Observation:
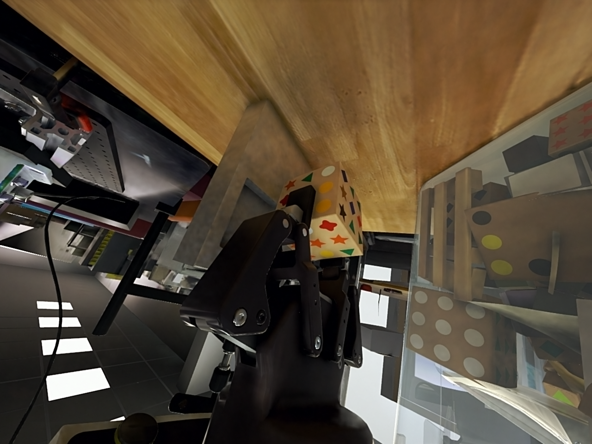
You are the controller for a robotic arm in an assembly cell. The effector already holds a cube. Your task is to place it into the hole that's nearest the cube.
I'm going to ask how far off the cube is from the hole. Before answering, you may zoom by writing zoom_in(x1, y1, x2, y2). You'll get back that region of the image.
zoom_in(120, 70, 370, 320)
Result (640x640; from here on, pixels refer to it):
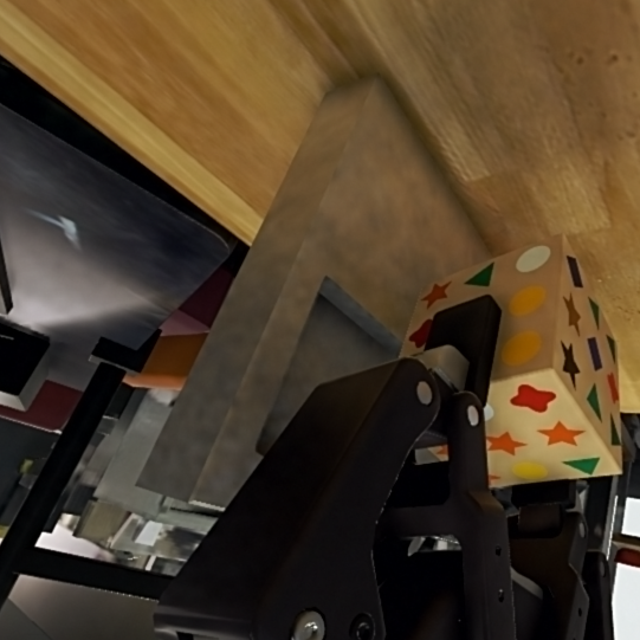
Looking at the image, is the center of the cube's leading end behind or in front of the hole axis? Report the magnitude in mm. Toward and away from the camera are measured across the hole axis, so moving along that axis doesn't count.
Behind, 26 mm
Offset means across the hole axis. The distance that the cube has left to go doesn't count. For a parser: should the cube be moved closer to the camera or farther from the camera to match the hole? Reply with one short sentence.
It should be moved closer to the camera.
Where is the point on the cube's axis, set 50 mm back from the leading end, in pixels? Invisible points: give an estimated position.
[571, 359]
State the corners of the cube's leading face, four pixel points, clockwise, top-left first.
[419, 287], [490, 376], [470, 490], [378, 408]
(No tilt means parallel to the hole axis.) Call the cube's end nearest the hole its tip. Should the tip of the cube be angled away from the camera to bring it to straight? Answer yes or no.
no
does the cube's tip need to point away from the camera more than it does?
no
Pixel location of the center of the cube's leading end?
[445, 389]
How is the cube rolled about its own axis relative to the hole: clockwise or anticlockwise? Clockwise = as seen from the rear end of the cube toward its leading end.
Clockwise
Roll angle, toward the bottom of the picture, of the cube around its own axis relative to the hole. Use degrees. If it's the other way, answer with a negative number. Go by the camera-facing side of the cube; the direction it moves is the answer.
-12
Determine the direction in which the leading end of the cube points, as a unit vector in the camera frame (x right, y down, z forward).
[-0.83, 0.19, 0.53]
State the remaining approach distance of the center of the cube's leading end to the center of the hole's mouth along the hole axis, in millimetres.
22 mm
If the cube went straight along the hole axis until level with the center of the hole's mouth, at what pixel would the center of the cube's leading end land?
[398, 386]
